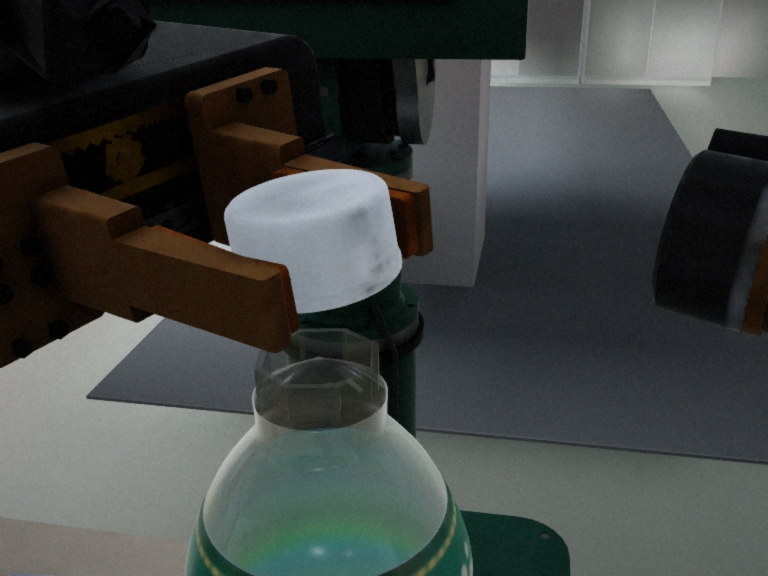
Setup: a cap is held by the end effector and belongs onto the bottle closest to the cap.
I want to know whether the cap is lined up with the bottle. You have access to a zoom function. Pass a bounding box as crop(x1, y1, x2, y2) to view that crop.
crop(190, 130, 520, 460)
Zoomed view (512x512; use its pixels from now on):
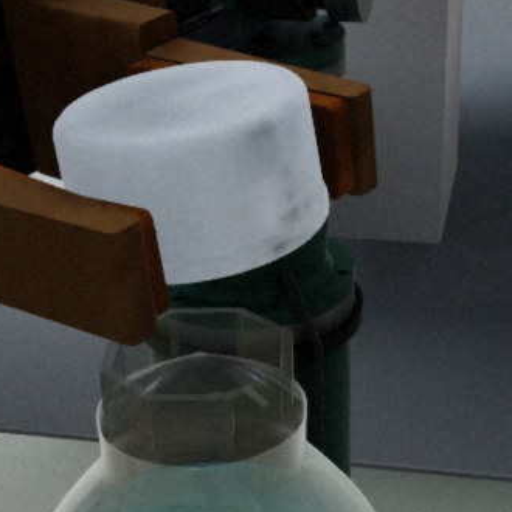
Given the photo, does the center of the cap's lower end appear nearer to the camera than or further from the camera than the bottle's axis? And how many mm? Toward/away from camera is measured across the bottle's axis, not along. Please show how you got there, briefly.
Leading end at (203, 226), bottle at (199, 350)
Gap along the axis ≈ 17.2 mm
Pushed straight on, it lands at (209, 353)
Its miss has a component of 3.5 px nearer to the camera
Scale that way ≈ 3.9 px/mm
Offset = 3.5 / 3.9 = 0.9 mm
Answer: Nearer, 0.9 mm
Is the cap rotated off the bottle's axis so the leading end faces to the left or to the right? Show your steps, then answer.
Leading end at (203, 226)
10 mm back along its center line: (187, 147)
If it were straight, that would be at (198, 146)
The difference has a component of 10.9 px to the left
At about 8.71 px/mm, that's 10.9 / 8.71 = 1.3 mm
Its back end leans asin(1.3 / 10) = 7° that way, so its leading end points to the right
Answer: Right
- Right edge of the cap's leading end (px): (329, 204)
